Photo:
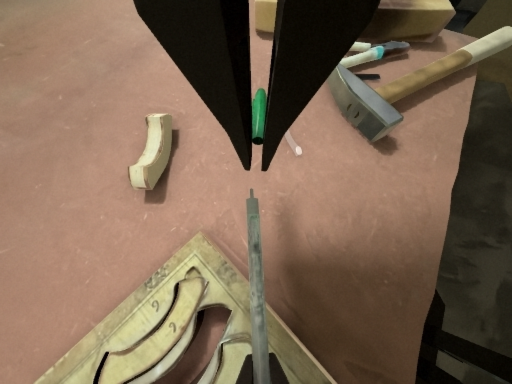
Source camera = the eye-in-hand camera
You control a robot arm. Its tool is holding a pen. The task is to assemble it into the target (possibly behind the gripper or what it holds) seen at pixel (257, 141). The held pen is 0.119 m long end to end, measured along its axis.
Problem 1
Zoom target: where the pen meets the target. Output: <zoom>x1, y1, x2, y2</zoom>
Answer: <zoom>180, 90, 350, 260</zoom>
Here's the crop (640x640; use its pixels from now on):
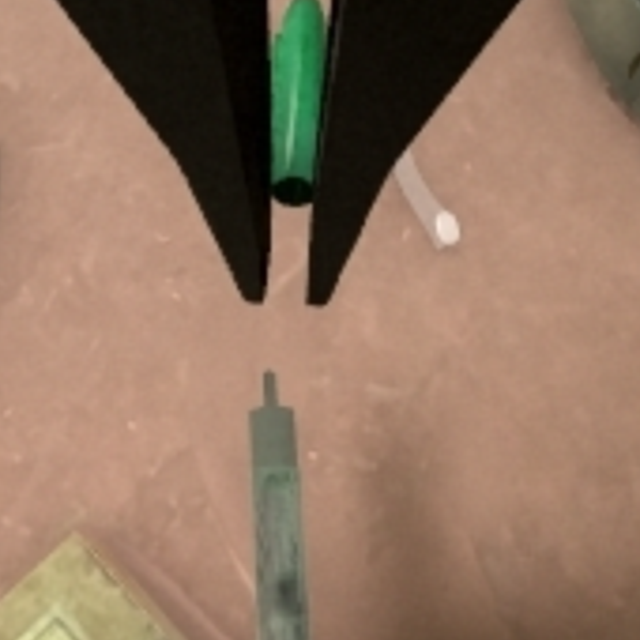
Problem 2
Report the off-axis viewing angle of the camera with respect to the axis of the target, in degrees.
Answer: 53°
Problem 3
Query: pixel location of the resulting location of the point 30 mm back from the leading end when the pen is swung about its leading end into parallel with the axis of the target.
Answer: [255, 561]
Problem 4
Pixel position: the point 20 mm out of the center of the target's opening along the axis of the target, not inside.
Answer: [287, 291]
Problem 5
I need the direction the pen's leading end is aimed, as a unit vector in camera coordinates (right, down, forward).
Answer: [-0.06, -0.94, 0.34]
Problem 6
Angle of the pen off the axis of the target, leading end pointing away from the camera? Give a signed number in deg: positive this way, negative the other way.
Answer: 0
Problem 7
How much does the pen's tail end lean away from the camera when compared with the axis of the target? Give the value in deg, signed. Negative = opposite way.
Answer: 0
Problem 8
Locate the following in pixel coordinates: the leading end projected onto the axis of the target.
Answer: [282, 367]
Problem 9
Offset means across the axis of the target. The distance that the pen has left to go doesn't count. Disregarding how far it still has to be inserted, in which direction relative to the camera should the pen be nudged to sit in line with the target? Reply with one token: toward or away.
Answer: toward
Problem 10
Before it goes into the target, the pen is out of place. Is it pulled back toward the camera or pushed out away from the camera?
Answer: Pushed out
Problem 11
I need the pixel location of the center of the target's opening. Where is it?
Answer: [293, 192]
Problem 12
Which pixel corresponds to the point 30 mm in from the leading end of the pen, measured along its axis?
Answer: [279, 562]
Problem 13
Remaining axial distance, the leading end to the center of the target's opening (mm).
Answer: 33.8 mm
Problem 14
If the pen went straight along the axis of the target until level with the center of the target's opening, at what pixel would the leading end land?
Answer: [281, 197]
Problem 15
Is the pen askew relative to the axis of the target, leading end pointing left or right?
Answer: left
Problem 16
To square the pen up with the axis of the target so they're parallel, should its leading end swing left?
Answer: no
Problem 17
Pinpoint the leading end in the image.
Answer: [269, 370]
